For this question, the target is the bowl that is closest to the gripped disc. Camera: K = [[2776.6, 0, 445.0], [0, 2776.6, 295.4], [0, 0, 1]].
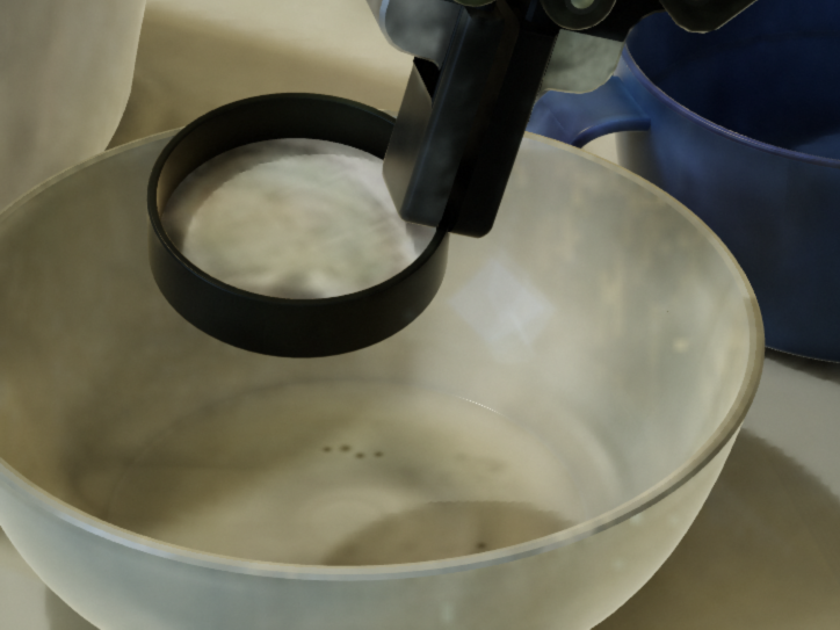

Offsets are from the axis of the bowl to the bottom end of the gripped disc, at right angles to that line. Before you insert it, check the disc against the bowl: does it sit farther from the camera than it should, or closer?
Closer
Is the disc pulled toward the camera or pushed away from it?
pulled
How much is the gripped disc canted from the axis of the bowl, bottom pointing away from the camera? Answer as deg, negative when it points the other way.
13
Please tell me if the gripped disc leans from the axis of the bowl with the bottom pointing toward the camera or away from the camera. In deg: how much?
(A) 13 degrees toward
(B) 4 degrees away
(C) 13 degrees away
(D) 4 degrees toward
C
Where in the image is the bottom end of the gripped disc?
(298, 250)
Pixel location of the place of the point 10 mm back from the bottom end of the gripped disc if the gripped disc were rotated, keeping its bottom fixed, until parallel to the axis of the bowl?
(297, 198)
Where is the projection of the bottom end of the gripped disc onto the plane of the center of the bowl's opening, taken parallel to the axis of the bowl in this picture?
(299, 320)
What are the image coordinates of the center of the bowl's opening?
(348, 312)
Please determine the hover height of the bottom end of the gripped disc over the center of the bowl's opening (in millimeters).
14 mm
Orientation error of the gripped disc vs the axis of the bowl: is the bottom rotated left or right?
Left
